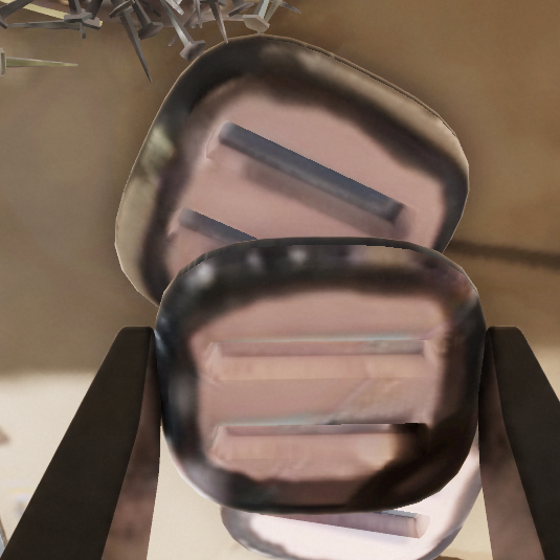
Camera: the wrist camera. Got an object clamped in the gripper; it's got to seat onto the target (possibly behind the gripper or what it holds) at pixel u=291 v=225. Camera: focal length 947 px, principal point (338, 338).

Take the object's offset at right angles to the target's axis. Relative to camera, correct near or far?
Near
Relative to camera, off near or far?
Far
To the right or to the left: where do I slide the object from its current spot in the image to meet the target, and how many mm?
To the left, 3.3 mm
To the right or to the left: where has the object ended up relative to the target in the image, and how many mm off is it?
To the right, 3.3 mm
